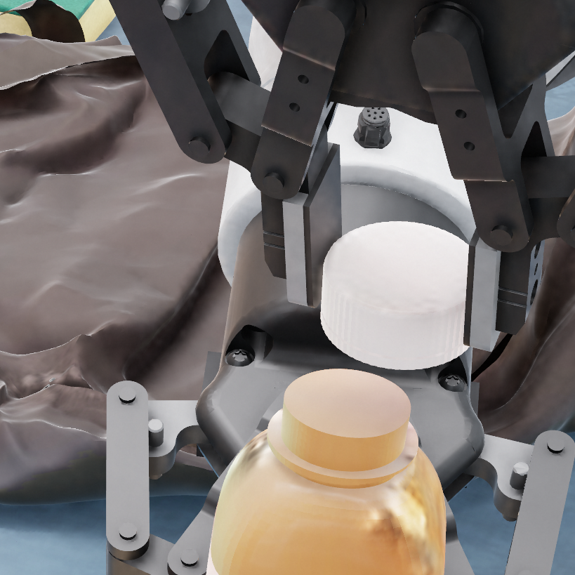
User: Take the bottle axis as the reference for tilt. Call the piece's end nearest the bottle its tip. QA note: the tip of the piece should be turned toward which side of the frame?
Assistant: Left

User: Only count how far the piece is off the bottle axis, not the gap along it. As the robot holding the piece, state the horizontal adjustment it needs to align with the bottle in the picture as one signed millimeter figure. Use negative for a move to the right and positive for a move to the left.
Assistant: +10.1 mm

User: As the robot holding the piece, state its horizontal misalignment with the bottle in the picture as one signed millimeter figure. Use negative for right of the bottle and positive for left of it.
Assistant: -10.1 mm

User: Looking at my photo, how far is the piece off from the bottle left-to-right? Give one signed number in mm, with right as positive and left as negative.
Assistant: +10.1 mm

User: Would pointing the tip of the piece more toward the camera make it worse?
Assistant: No

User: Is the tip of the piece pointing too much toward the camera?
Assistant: No

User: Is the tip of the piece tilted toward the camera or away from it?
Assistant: away
